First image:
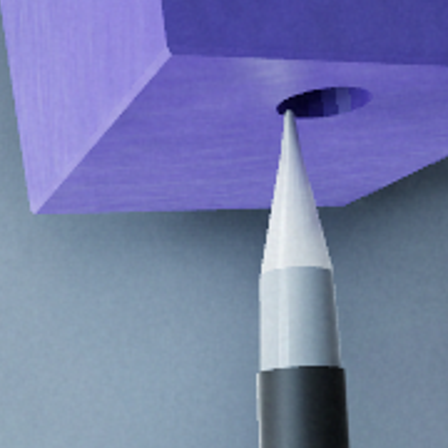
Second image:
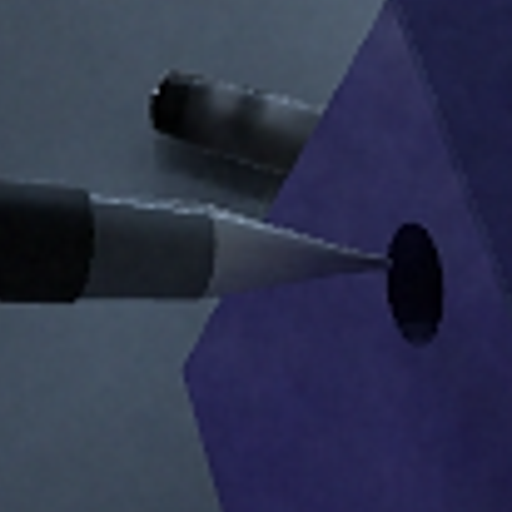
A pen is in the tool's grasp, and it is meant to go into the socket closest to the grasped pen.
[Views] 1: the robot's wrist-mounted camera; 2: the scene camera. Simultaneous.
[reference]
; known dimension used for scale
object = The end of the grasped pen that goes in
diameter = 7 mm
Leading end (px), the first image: (289, 112)
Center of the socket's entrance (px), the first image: (324, 103)
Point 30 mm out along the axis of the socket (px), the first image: (360, 427)
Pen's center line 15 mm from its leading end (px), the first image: (296, 274)
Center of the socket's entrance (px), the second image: (414, 284)
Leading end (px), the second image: (390, 264)
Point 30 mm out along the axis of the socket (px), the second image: (7, 318)
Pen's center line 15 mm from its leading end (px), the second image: (198, 252)
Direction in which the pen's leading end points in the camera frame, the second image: [0.89, 0.09, 0.44]
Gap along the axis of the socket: 0.03 cm
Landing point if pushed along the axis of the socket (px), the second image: (394, 263)
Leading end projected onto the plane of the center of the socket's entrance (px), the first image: (289, 108)
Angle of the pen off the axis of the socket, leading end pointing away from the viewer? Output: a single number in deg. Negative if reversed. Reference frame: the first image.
6
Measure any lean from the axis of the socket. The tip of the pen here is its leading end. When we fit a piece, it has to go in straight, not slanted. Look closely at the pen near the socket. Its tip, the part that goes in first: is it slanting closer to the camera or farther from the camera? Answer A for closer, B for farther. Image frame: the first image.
B
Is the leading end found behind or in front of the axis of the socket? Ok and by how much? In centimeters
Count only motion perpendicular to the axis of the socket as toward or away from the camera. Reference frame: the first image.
0.01 cm behind
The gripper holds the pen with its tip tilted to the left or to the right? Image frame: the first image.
The tip is tilted to the right.
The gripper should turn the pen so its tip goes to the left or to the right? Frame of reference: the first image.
So the tip goes to the left.
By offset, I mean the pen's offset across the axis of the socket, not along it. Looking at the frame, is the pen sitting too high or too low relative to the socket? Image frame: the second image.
Too high
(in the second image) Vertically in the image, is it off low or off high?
High
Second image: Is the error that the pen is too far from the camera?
Yes
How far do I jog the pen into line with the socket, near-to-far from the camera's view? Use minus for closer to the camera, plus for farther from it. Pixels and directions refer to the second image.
-2.9 mm
